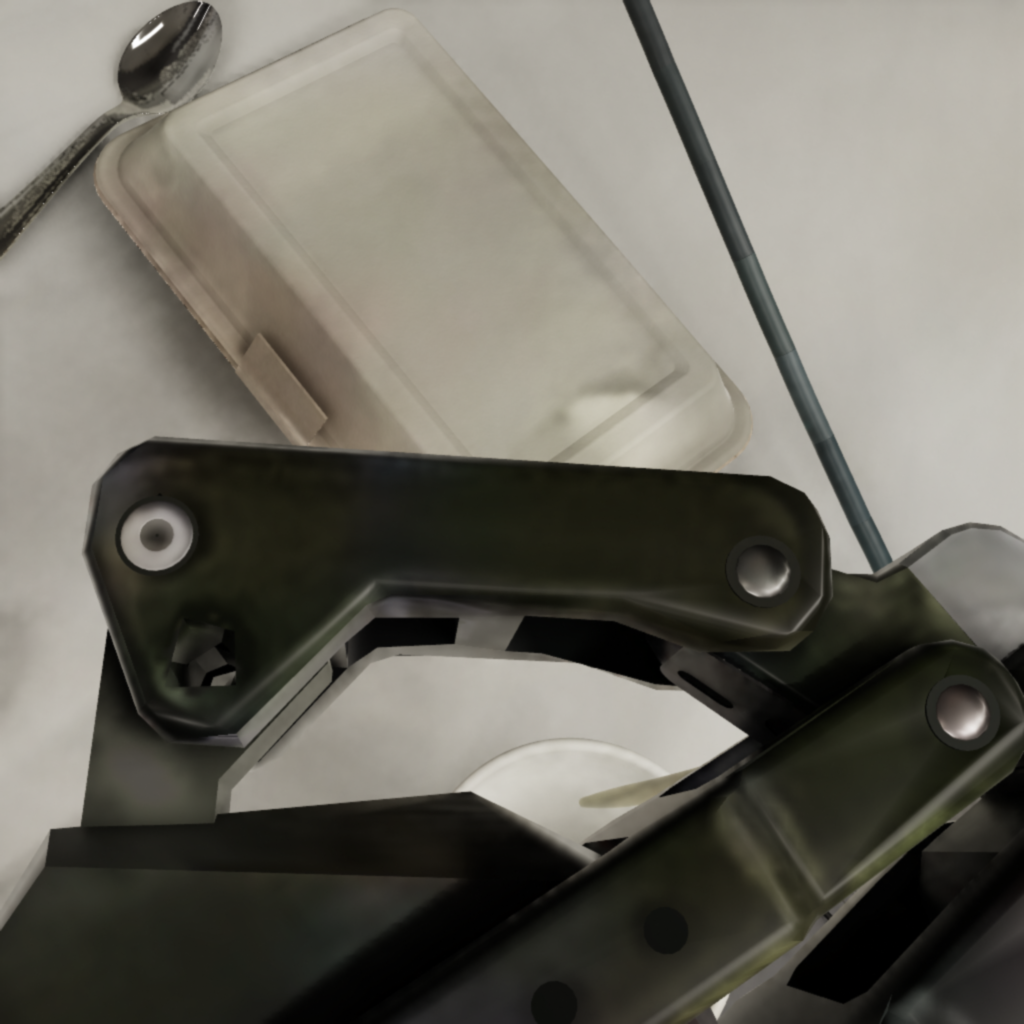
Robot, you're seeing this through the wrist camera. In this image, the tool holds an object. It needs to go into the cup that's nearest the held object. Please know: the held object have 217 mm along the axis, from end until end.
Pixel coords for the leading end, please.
(583, 802)
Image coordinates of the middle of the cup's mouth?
(580, 910)
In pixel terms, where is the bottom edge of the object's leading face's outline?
(584, 808)
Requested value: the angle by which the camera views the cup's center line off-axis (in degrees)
15 deg
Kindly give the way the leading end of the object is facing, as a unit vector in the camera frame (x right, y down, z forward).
[-0.22, 0.33, 0.92]
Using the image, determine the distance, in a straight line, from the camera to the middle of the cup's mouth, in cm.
31.3 cm
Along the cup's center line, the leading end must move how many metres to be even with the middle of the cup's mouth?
0.0008 m
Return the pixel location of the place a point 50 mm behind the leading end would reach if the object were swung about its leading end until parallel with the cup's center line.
(642, 779)
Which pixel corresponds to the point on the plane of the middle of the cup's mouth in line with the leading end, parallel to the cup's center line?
(582, 803)
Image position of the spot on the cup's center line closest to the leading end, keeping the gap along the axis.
(581, 910)
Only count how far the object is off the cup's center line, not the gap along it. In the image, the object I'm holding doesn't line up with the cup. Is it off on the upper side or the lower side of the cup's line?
upper
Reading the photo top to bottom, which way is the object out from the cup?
Toward the top
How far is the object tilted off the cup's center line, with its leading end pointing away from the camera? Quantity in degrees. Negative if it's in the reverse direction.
-1
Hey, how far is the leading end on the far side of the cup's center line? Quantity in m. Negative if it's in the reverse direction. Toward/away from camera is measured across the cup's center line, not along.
0.0074
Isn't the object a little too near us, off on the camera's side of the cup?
No
